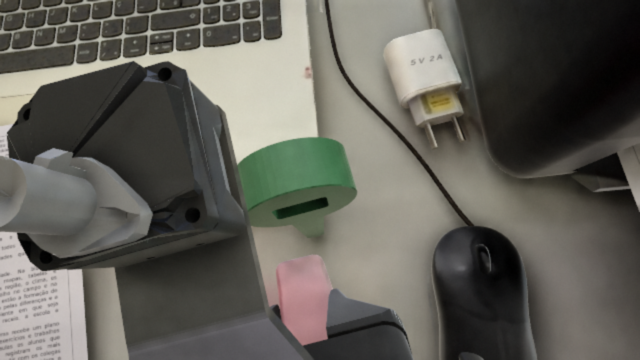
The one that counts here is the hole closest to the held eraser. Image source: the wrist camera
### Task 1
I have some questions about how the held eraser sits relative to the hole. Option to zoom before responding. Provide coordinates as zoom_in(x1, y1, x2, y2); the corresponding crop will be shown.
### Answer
zoom_in(160, 130, 390, 360)
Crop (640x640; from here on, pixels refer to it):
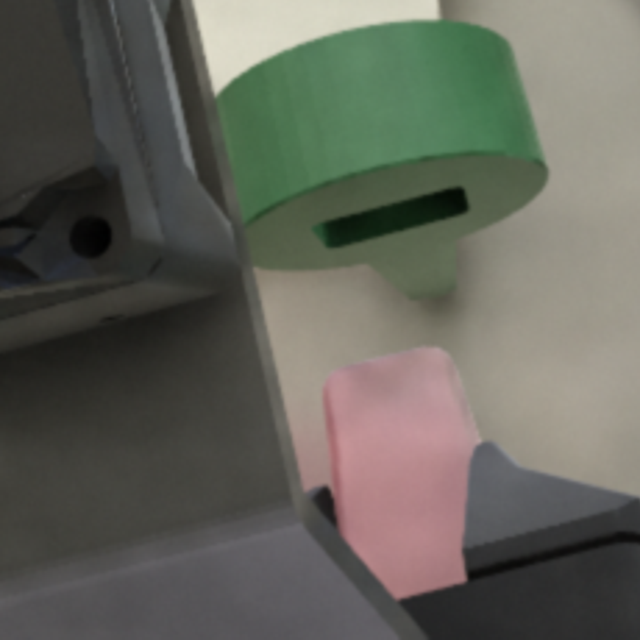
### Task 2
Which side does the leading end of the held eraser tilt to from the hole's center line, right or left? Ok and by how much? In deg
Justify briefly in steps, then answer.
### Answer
Leading end at (385, 360)
30 mm back along its center line: (427, 540)
If it were straight, that would be at (427, 540)
The difference has a component of 0.0 px left
At about 6.18 px/mm, that's 0.0 / 6.18 = 0.0 mm
Its back end leans asin(0.0 / 30) = 0° that way
So: 0°
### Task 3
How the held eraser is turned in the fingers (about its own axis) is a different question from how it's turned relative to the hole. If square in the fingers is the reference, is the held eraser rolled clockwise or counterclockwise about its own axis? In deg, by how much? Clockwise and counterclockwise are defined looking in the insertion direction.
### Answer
clockwise, 5°
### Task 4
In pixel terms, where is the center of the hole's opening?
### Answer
(393, 218)
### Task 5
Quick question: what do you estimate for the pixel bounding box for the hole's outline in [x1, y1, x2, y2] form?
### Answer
[308, 184, 470, 250]
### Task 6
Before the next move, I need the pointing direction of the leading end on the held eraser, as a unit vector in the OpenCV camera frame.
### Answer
[-0.24, -0.92, 0.31]
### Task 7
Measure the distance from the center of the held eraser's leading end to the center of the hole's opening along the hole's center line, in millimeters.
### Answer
24.2 mm
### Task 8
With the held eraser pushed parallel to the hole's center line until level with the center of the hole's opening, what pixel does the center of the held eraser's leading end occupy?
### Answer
(354, 227)
